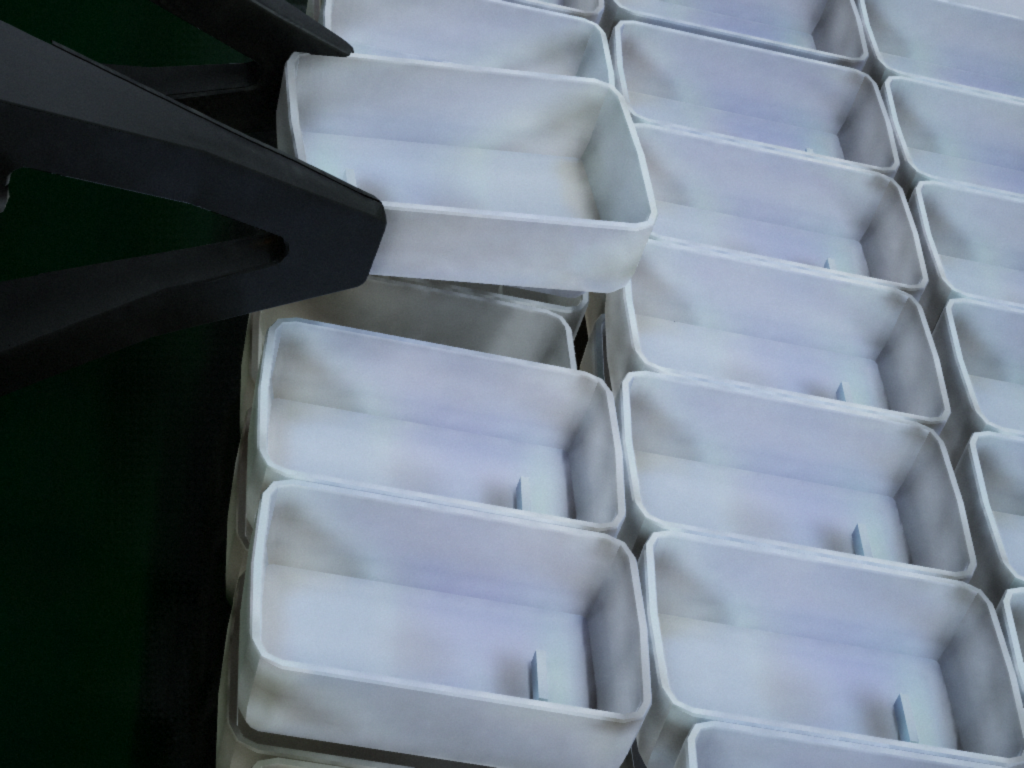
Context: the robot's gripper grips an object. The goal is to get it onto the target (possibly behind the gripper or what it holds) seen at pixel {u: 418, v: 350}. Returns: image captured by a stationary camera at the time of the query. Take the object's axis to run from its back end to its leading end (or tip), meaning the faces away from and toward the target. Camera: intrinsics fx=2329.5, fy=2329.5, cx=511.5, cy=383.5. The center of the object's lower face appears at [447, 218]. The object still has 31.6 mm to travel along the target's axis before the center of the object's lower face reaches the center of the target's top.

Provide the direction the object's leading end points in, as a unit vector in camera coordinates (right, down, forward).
[-0.24, 0.70, 0.67]
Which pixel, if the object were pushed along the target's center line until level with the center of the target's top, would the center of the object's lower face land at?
[403, 361]
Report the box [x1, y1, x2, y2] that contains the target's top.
[244, 251, 587, 453]
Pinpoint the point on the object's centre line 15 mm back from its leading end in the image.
[467, 149]
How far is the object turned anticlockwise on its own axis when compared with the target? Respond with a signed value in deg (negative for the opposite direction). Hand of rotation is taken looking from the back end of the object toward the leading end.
+8
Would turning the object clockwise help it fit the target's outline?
Yes.
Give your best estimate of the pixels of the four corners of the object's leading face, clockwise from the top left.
[277, 137], [586, 166], [621, 300], [294, 274]
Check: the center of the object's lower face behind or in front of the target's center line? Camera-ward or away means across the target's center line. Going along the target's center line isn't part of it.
In front
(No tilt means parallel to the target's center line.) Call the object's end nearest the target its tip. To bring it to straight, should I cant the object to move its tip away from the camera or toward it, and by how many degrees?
Tip toward the camera, 5°
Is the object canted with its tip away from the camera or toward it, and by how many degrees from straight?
Tip away from the camera, 5°
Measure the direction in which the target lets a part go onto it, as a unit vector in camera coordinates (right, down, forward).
[-0.26, 0.75, 0.61]
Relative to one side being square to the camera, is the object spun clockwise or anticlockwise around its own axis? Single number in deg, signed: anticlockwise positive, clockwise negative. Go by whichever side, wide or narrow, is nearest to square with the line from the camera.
+18
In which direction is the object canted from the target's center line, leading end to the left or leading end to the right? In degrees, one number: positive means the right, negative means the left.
0
